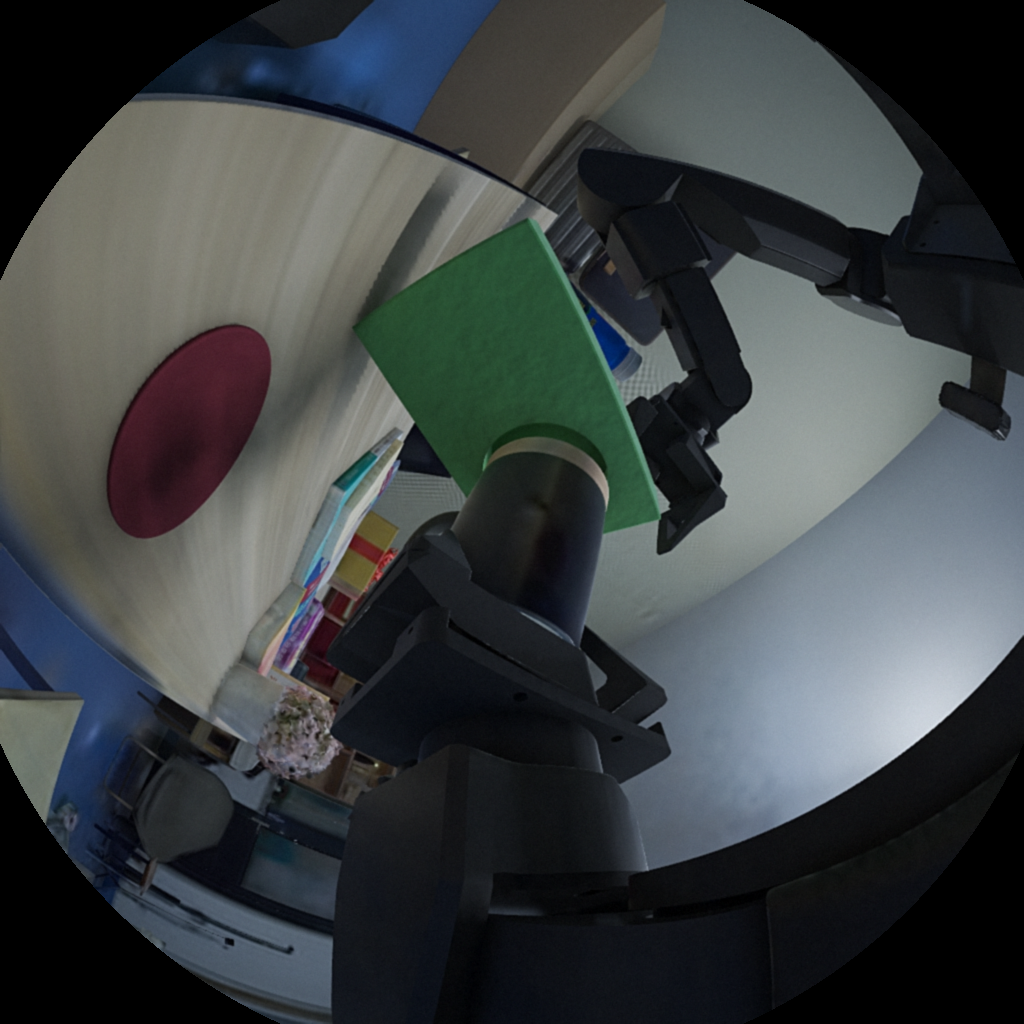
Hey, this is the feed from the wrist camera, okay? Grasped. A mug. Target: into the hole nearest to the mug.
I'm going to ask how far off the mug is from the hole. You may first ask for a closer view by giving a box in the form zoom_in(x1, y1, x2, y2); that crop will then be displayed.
zoom_in(390, 380, 660, 650)
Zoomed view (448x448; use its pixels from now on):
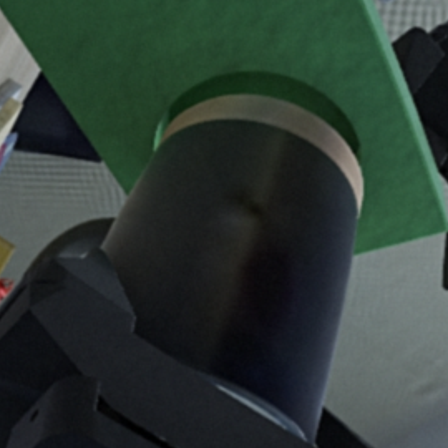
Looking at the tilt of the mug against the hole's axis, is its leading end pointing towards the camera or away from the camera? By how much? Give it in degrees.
8° towards
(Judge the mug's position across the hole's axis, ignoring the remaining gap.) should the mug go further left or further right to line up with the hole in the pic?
further left
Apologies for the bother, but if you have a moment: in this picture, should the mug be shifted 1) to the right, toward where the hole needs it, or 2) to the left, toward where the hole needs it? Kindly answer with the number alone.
2
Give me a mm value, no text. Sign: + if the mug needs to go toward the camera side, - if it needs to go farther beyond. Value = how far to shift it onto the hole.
-2.9
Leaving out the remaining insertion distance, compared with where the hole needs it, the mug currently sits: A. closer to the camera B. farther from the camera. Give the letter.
A
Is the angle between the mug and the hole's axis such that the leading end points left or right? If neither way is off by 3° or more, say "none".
Right
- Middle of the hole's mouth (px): [256, 163]
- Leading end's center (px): [259, 174]
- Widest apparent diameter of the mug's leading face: 202 px
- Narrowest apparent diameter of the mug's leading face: 143 px
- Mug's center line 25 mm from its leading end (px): [243, 222]
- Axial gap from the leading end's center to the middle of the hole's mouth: 10.0 mm
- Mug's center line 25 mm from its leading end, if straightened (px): [251, 216]
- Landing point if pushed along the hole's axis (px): [262, 159]
